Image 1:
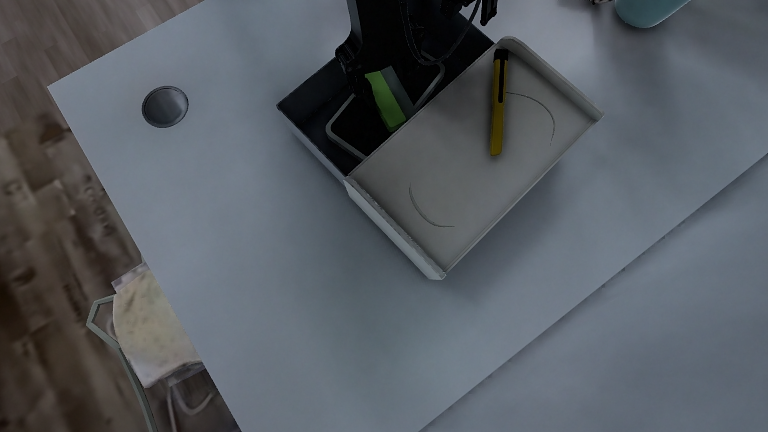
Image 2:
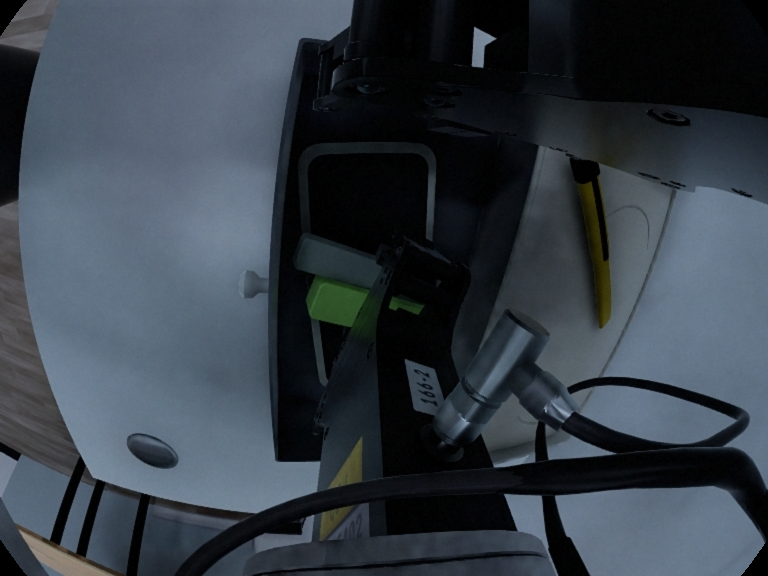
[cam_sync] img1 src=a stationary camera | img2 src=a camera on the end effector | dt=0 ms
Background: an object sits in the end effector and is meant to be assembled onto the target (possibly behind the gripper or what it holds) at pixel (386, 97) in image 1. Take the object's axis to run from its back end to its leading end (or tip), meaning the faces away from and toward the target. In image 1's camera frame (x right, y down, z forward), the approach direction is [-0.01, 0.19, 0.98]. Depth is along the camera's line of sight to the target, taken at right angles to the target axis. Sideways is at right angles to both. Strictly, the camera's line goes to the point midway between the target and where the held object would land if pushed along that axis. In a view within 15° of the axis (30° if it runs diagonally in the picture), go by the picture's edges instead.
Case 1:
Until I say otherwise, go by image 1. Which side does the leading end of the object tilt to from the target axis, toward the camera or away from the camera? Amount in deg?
5 degrees away
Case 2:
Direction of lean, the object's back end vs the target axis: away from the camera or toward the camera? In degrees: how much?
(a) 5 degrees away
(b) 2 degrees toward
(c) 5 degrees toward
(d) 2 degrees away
c
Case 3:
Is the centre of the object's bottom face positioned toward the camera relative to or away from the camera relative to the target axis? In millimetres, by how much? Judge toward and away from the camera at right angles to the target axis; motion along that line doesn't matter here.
0.9 mm toward
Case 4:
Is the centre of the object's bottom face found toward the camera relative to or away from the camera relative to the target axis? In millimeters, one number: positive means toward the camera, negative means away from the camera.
0.9
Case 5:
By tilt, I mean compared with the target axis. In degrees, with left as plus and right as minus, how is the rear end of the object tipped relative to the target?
-2°
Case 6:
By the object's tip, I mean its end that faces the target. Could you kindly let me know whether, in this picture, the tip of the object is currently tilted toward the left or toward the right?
The tip is tilted toward the left.
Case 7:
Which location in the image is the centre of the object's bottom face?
(386, 95)
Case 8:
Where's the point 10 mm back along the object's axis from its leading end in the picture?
(387, 91)
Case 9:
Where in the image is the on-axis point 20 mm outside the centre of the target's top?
(386, 88)
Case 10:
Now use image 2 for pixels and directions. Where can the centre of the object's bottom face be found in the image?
(375, 289)
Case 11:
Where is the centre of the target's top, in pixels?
(371, 283)
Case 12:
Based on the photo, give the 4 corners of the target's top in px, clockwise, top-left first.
(296, 144), (438, 143), (422, 376), (320, 392)
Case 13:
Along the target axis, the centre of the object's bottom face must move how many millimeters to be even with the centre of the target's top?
7.4 mm
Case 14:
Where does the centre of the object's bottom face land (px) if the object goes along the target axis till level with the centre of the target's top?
(372, 284)
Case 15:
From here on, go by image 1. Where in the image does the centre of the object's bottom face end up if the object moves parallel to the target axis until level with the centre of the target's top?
(386, 98)
